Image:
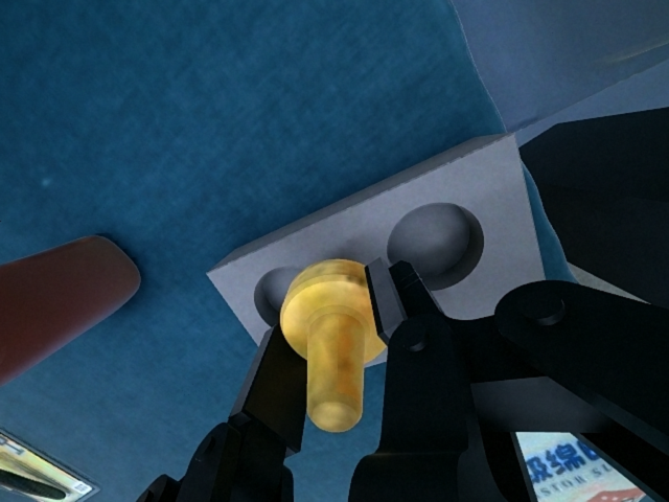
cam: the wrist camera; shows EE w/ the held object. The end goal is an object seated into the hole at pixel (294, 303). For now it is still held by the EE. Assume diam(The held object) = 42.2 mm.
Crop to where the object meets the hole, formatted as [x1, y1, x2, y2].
[160, 130, 480, 450]
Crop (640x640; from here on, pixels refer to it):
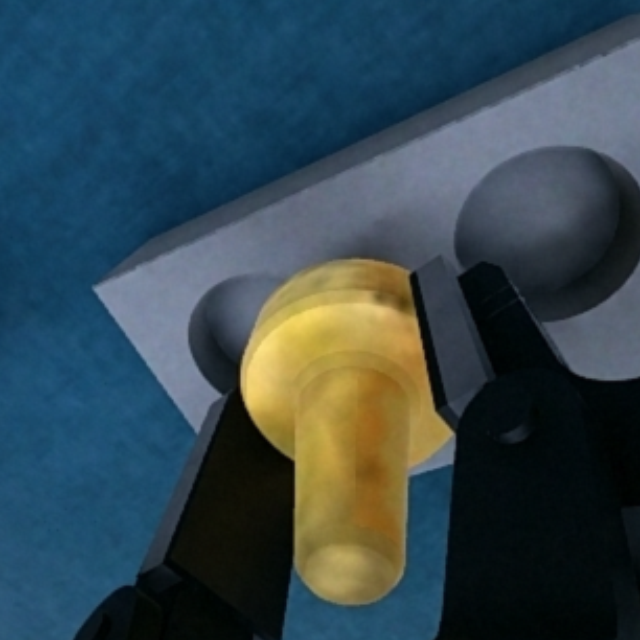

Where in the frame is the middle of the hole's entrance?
[268, 347]

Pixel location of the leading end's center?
[356, 349]

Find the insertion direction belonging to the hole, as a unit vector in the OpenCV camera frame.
[0.07, -0.37, 0.93]

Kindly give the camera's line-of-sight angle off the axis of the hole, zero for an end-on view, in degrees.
36°

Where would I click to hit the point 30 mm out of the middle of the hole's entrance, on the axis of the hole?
[235, 429]

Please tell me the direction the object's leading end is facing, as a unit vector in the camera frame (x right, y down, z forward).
[0.05, -0.37, 0.93]

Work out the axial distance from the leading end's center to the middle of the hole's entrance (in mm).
22.7 mm

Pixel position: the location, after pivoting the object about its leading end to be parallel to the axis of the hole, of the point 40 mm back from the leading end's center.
[338, 526]

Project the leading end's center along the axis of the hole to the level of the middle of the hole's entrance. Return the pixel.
[361, 297]

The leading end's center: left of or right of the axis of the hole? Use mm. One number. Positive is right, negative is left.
19.7

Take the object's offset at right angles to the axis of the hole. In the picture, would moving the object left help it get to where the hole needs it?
Yes

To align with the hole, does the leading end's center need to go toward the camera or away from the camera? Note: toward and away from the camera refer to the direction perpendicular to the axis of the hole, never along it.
away

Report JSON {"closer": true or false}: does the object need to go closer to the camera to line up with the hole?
{"closer": false}

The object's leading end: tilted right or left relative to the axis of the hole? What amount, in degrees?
left, 1°
